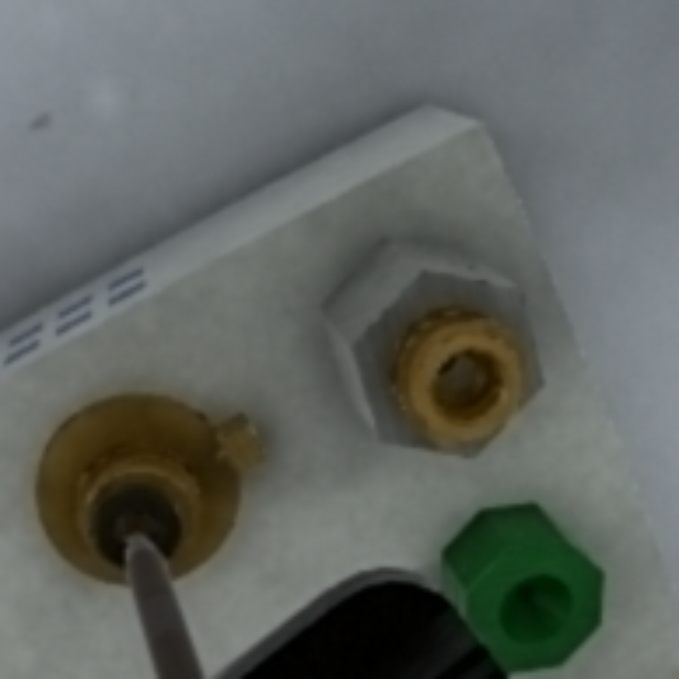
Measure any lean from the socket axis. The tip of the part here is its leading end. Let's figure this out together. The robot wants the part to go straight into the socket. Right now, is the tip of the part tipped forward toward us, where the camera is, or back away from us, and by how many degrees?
Forward toward us, 2 degrees.
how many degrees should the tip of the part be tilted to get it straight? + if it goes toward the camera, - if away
-2°
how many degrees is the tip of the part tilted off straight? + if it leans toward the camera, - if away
+2°
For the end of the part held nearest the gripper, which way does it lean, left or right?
right
